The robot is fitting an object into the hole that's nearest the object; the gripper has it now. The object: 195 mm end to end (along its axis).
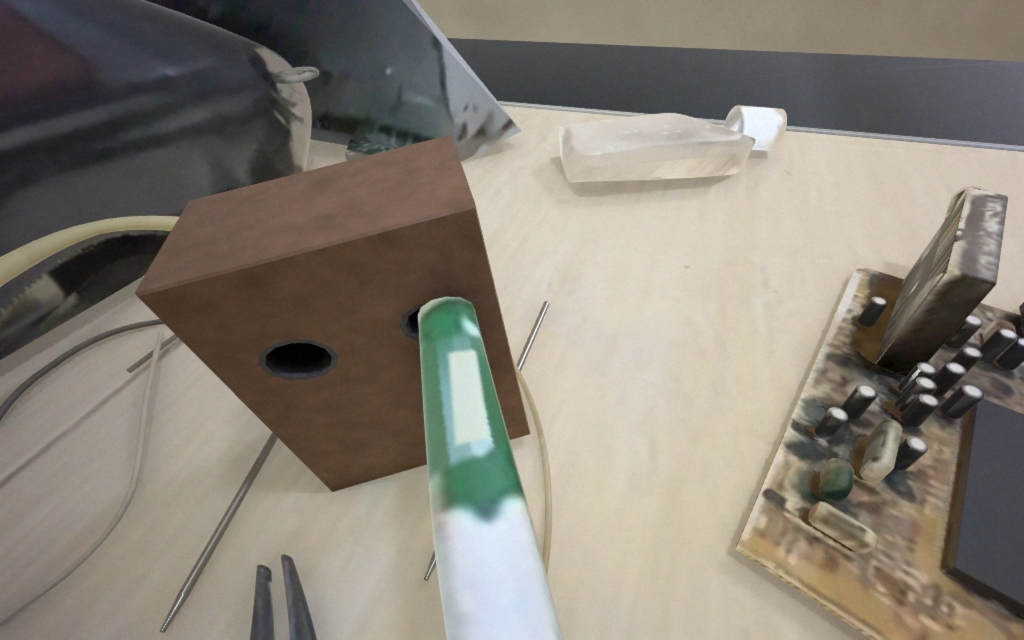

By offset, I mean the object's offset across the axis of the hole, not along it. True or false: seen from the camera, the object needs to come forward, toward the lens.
False
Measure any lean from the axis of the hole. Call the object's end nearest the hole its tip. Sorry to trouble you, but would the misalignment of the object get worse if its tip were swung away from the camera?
No
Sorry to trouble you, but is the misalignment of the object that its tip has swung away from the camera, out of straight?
No
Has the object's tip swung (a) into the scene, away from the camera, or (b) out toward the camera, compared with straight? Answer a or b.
b
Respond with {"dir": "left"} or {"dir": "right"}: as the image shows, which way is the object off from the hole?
{"dir": "right"}
